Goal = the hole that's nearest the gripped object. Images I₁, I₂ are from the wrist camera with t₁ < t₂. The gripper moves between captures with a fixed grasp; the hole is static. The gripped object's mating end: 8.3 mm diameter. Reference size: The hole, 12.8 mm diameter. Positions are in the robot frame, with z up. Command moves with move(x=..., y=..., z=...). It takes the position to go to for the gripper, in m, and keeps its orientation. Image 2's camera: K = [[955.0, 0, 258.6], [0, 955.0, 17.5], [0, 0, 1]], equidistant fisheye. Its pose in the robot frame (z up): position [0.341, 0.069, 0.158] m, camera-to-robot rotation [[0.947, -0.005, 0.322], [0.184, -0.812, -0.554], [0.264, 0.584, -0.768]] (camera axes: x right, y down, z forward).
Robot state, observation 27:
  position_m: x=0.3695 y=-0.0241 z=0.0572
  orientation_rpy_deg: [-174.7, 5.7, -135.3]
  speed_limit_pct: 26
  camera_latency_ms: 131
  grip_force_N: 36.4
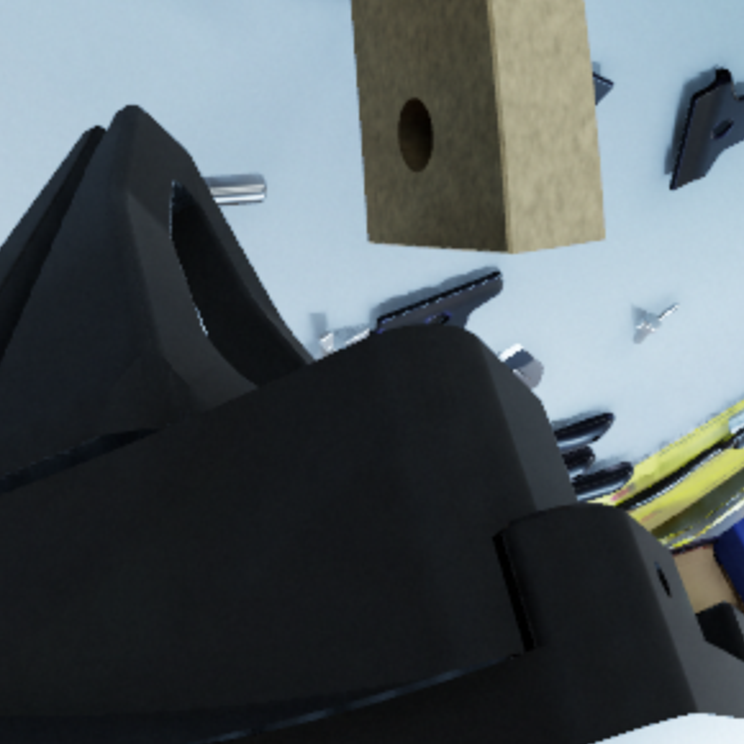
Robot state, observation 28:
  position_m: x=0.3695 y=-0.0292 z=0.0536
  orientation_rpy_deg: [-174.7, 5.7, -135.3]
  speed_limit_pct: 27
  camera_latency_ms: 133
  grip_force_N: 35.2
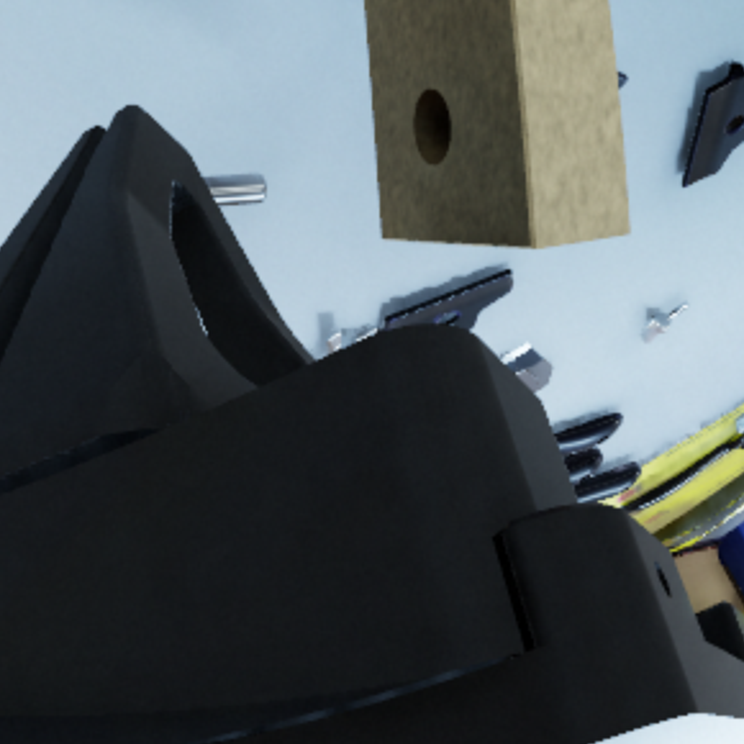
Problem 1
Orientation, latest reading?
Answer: [-174.7, 5.7, -135.3]
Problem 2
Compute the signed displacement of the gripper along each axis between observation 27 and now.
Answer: x=0.0000 y=-0.0051 z=-0.0036
